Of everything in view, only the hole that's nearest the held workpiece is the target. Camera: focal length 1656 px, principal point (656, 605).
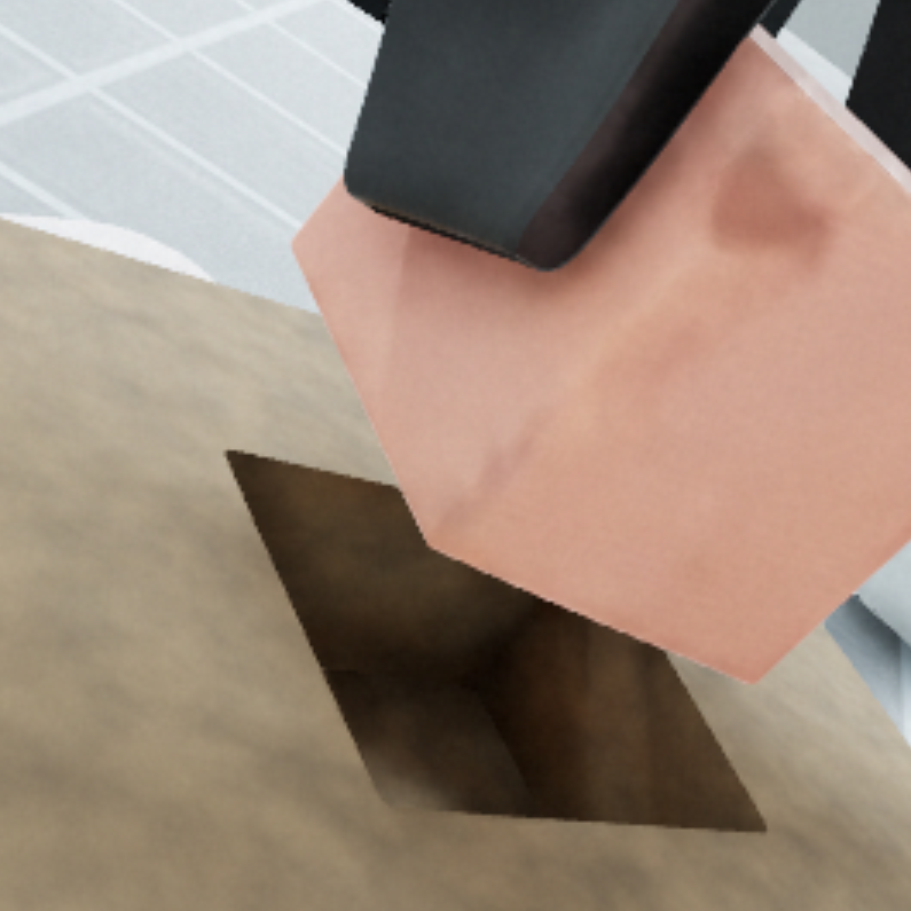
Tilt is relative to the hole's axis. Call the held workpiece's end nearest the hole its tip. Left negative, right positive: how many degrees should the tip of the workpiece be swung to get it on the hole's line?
8°
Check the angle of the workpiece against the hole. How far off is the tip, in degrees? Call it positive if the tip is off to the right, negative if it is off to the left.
-8°
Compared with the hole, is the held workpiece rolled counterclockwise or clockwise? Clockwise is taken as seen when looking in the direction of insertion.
Clockwise
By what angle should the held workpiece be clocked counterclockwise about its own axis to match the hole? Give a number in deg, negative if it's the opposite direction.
3
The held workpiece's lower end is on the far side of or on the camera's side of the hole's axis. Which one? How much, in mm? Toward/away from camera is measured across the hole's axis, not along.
Far side, 0.9 mm
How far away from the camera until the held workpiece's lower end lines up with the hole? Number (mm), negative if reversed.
-0.9
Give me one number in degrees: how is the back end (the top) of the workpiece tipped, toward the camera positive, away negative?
-6°
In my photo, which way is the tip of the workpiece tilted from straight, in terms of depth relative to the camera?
Toward the camera
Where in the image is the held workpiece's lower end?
(526, 473)
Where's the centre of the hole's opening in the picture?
(504, 643)
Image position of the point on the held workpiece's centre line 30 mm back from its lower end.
(801, 177)
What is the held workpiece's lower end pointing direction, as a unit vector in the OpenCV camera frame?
[-0.67, 0.67, 0.31]
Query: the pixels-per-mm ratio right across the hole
12.6
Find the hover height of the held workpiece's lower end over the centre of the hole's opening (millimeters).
12.7 mm
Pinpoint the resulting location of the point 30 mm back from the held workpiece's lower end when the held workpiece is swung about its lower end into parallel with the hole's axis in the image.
(751, 142)
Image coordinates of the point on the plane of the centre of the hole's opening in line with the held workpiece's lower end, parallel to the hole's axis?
(444, 594)
